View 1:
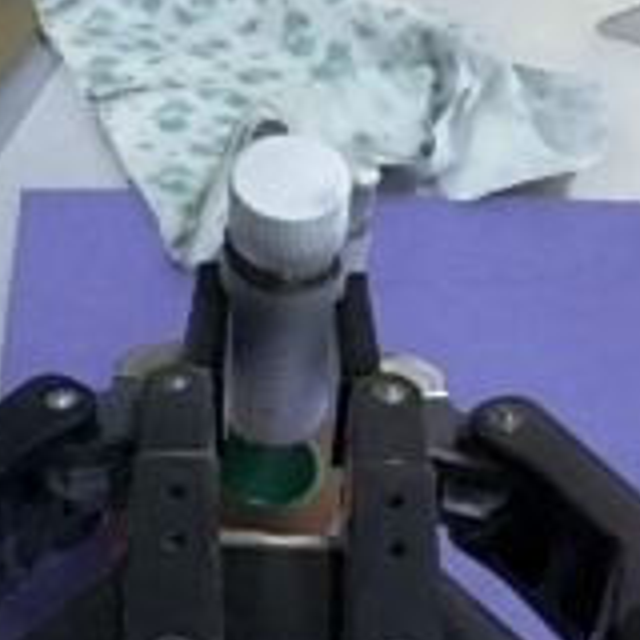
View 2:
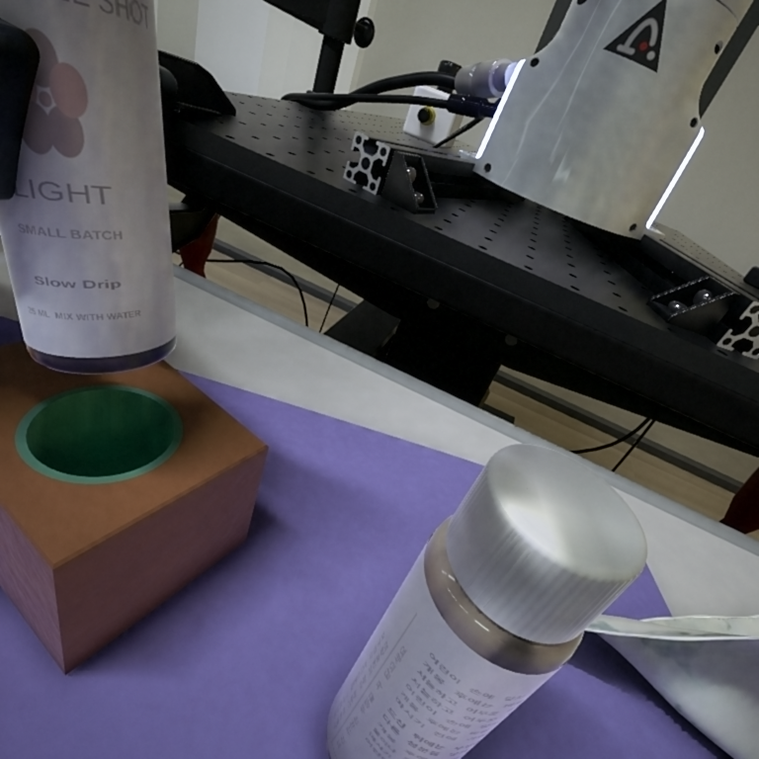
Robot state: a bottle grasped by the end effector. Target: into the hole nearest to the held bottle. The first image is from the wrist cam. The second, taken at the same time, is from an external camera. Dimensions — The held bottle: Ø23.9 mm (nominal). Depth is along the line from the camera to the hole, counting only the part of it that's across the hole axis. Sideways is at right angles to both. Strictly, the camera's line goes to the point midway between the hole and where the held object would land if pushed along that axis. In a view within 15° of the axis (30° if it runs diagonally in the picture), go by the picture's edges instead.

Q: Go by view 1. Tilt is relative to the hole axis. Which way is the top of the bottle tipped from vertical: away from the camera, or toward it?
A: toward
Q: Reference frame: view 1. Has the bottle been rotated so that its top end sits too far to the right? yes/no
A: no
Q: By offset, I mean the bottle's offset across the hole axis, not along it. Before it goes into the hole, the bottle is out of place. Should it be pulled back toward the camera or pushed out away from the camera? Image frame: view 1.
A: Pulled back
